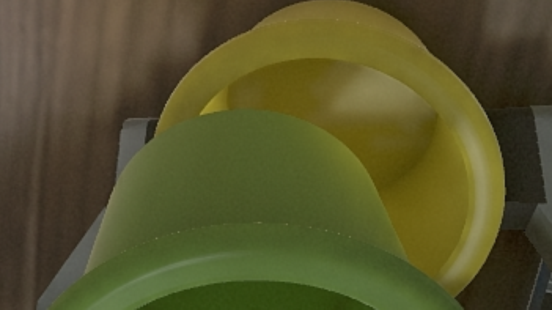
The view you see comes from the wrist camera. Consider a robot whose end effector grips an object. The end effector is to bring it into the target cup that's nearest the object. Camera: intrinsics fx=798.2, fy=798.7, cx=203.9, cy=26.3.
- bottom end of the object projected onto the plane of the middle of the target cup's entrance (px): x=254, y=190
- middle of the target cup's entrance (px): x=319, y=193

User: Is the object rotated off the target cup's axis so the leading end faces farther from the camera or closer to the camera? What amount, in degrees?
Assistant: closer, 1°

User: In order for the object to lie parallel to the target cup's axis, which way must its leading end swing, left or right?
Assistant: right

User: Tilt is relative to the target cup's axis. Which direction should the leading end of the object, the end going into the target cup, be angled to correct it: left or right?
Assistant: right
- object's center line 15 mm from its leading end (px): x=247, y=301
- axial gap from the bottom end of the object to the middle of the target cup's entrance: 12 mm

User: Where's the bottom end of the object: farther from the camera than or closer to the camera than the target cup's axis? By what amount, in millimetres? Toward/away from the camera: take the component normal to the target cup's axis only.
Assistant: farther, 2 mm
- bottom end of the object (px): x=243, y=230
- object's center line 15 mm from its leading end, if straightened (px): x=226, y=295
